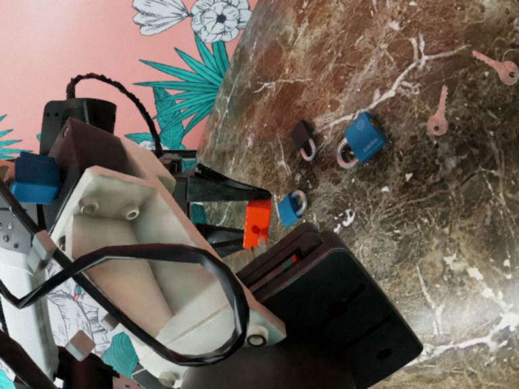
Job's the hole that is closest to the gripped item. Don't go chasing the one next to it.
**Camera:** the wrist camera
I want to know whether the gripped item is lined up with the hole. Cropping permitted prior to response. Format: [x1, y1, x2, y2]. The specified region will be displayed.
[210, 180, 310, 280]
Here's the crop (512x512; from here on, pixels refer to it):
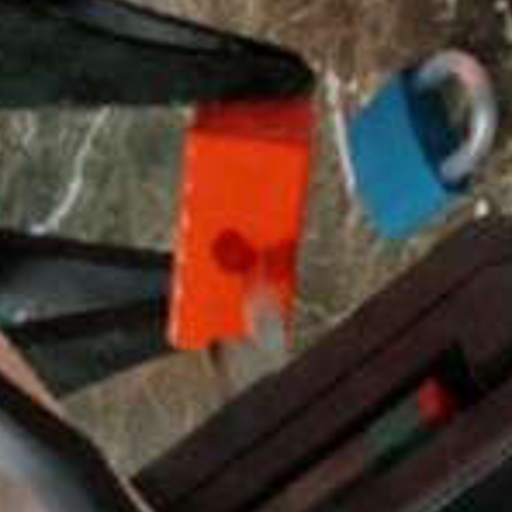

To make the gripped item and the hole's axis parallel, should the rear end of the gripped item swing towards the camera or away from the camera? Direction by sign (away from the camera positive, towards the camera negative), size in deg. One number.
1.6

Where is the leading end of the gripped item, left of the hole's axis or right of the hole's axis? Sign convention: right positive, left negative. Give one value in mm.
4.3

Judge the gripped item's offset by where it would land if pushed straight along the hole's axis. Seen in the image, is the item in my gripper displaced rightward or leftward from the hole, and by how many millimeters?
Rightward, 4.3 mm

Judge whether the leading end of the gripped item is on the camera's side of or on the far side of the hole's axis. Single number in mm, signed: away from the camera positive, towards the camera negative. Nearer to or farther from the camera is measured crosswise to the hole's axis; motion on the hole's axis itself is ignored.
3.6

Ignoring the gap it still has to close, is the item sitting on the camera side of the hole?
No

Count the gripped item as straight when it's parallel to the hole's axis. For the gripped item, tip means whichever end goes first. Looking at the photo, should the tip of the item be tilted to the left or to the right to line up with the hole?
To the right.

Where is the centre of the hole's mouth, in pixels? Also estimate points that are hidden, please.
(236, 250)

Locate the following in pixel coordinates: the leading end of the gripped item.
(258, 280)

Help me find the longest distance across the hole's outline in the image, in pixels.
52

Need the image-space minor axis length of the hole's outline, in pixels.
47

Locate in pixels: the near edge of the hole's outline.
(239, 227)

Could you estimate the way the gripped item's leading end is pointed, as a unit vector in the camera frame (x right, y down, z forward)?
[-0.04, -0.25, 0.97]

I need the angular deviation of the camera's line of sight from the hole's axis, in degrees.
23.9

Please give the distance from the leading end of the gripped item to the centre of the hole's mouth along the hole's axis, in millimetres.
2.3

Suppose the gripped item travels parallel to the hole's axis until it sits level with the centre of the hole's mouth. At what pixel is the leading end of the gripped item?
(259, 274)
